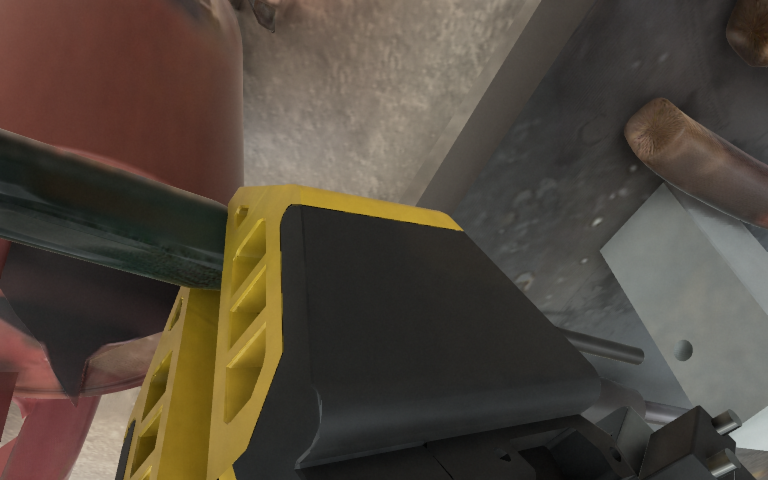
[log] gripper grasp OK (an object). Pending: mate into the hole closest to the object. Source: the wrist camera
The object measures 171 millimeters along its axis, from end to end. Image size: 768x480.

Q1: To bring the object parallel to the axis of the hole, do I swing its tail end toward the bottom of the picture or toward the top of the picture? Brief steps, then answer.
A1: Leading end at (638, 356)
50 mm back along its center line: (502, 318)
If it were straight, that would be at (495, 329)
The difference has a component of 12.0 px toward the top of the picture
At about 4.12 px/mm, that's 12.0 / 4.12 = 2.9 mm
Its tail end leans asin(2.9 / 50) = 3° that way, so its leading end points toward the bottom of the picture
Answer: Down

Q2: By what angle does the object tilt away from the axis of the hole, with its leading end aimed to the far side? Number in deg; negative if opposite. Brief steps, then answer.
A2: Leading end at (638, 356)
50 mm back along its center line: (502, 318)
If it were straight, that would be at (495, 329)
The difference has a component of 4.2 px to the near side
At about 2.54 px/mm, that's 4.2 / 2.54 = 1.7 mm
Its tail end leans asin(1.7 / 50) = 2° that way, so its leading end points to the far side
Answer: +2

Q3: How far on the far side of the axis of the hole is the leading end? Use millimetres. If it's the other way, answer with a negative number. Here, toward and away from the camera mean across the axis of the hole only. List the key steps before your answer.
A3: Leading end at (638, 356), hole at (682, 350)
Gap along the axis ≈ 11.5 mm
Pushed straight in, it lands at (666, 362)
Its miss has a component of 14.3 px to the far side
Scale that way ≈ 3.06 px/mm
Offset = 14.3 / 3.06 = 4.7 mm
Answer: +4.7

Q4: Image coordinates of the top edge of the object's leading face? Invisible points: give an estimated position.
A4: (640, 348)

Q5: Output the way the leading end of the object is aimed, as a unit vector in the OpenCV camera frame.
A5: [0.84, 0.27, 0.46]

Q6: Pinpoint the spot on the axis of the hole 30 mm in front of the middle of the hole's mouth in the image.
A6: (605, 334)
